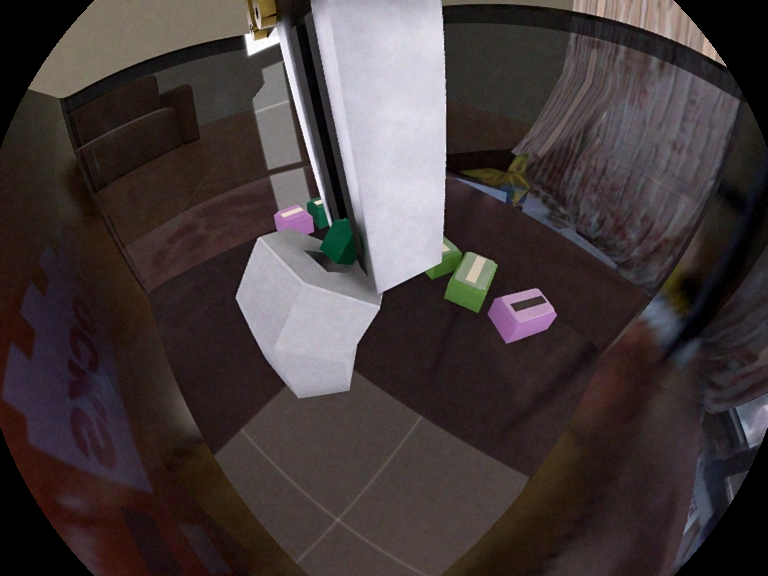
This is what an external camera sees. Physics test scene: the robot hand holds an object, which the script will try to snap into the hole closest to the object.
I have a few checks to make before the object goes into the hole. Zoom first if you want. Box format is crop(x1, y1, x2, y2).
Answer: crop(260, 190, 380, 310)
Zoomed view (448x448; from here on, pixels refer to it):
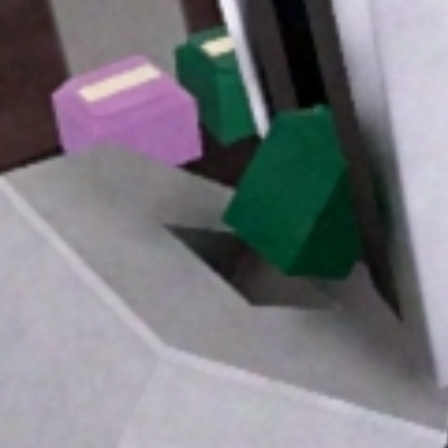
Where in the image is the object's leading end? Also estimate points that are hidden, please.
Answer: (284, 250)
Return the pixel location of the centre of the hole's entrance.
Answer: (253, 267)
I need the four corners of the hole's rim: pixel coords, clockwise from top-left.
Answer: (160, 223), (255, 235), (344, 310), (251, 306)
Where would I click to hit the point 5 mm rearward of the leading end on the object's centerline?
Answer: (314, 195)
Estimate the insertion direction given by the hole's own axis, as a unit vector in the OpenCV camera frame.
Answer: [-0.50, 0.81, 0.29]
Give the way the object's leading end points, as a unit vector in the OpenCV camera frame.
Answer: [-0.50, 0.81, 0.30]
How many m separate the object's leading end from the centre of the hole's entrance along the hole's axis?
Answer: 0.0012 m
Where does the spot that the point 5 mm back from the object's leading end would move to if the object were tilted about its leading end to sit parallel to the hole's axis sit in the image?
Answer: (314, 195)
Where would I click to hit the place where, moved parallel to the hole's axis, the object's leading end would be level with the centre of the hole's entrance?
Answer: (277, 263)
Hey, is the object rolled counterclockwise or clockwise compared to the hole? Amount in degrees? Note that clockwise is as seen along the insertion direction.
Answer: 0°
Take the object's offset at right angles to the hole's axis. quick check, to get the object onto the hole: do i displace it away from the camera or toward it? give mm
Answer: toward the camera, 3.7 mm
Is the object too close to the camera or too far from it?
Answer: Too far
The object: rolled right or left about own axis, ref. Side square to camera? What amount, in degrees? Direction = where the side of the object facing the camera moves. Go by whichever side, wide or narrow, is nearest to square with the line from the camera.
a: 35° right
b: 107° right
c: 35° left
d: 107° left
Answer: c
